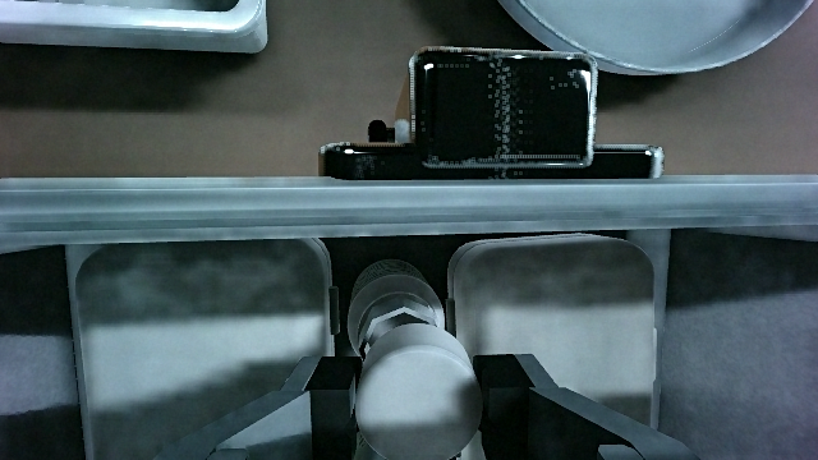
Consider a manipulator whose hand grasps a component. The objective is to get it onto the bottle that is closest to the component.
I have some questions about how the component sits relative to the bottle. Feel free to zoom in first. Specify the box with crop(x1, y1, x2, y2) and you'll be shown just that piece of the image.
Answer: crop(330, 260, 510, 440)
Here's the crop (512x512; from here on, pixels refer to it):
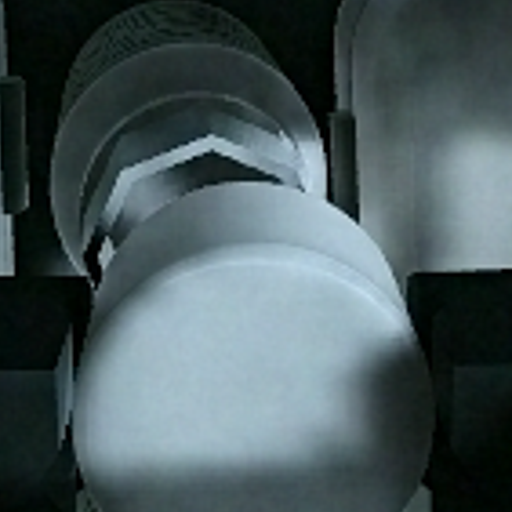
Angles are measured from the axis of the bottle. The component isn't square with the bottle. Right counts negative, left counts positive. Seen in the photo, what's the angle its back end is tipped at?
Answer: 6°
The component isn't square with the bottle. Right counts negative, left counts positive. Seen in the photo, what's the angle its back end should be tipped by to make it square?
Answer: -6°
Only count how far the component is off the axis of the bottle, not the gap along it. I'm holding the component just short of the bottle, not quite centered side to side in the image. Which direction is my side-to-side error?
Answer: Rightward.
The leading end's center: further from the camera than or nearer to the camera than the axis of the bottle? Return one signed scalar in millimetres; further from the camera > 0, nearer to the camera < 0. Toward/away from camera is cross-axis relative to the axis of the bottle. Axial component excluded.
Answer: 6.0
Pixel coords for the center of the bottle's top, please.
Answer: [207, 255]
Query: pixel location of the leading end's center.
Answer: [247, 330]
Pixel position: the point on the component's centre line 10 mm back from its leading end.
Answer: [251, 395]
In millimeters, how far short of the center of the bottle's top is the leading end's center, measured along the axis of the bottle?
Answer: 4.7 mm
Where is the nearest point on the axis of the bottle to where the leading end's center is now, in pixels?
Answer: [212, 277]
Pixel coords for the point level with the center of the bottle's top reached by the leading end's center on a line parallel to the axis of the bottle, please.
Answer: [240, 305]
